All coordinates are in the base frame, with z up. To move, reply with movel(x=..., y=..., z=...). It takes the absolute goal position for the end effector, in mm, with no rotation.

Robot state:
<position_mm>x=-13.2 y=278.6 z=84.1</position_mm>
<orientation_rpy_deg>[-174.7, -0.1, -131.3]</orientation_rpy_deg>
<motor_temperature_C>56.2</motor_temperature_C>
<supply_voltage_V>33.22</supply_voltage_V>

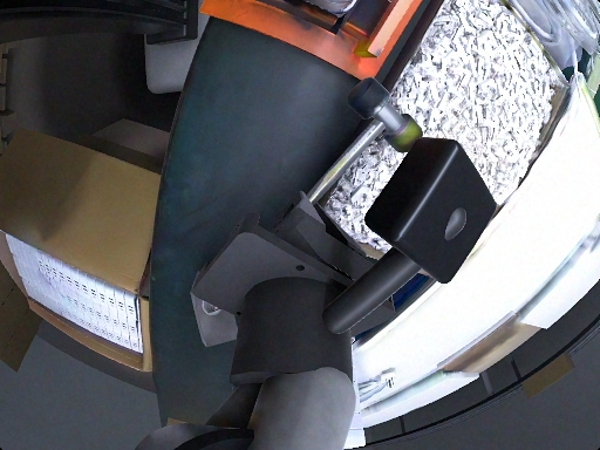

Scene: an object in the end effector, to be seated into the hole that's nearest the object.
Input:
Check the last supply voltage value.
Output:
33.22 V
